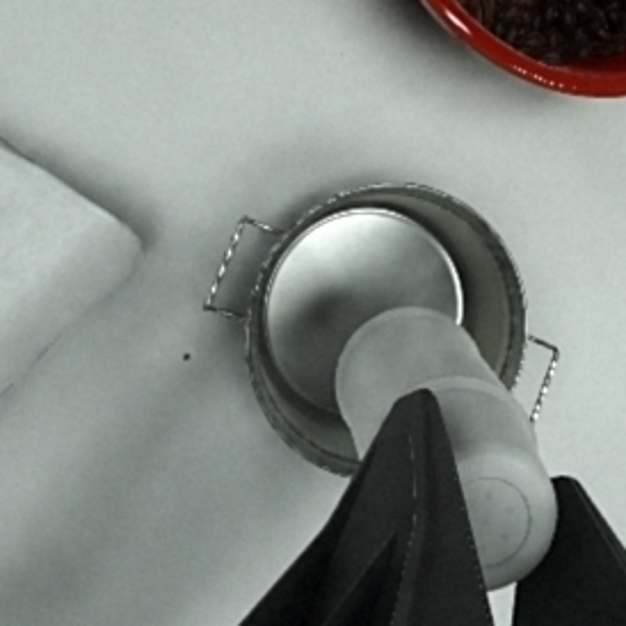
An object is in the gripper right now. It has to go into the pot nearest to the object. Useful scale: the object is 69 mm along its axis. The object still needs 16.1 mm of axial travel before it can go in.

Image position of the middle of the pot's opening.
[396, 330]
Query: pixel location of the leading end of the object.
[409, 379]
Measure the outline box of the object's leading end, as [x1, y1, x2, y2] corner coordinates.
[335, 306, 481, 452]
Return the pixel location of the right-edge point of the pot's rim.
[525, 323]
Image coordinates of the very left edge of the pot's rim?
[250, 338]
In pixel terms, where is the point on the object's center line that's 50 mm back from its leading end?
[455, 467]
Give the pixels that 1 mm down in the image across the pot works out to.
3.0
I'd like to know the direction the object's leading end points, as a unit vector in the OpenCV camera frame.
[-0.10, -0.05, 0.99]
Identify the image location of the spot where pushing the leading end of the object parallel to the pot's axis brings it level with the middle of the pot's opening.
[392, 366]
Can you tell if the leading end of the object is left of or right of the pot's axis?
left
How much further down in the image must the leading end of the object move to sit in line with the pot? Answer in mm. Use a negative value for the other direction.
-12
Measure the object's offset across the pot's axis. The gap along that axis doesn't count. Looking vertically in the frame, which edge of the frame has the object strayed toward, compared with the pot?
The bottom edge
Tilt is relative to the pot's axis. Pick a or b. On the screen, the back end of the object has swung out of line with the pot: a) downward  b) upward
a
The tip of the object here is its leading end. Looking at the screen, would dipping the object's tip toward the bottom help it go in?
Yes
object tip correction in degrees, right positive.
-8.6
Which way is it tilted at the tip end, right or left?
right
